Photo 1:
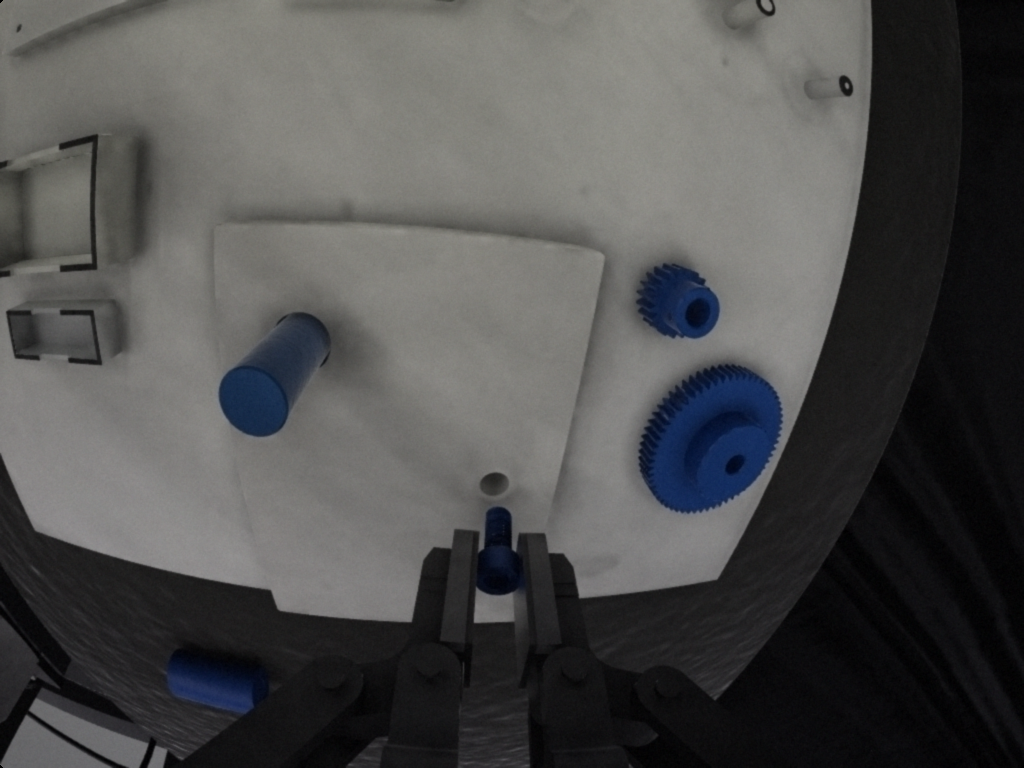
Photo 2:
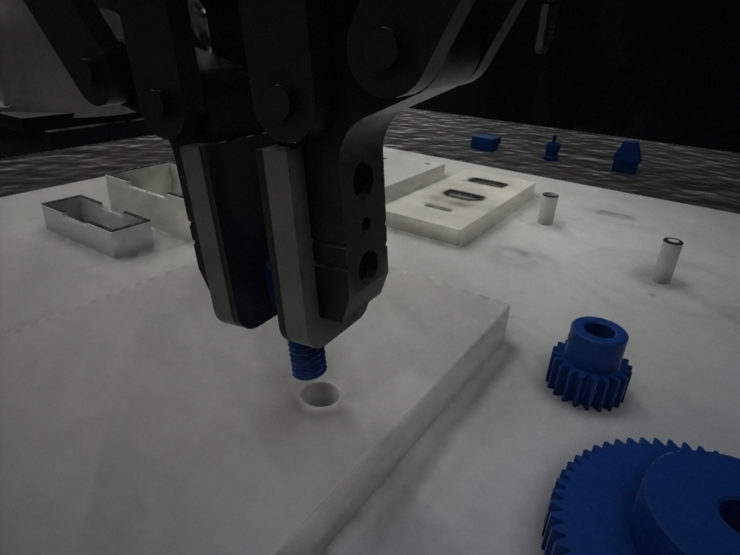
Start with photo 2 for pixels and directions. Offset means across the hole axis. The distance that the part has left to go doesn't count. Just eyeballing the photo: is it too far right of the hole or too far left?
It's too far left.
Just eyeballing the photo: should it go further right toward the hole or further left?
It should go further right.
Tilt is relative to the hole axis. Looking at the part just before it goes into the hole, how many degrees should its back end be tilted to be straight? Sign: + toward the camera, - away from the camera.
+5°
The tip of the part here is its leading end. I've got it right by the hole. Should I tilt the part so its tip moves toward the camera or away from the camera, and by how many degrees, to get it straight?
Tip away from the camera, 5°
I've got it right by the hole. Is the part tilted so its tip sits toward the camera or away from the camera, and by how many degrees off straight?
Tip toward the camera, 5°
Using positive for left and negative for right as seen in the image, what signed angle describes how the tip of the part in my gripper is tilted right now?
-7°
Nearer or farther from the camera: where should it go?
farther
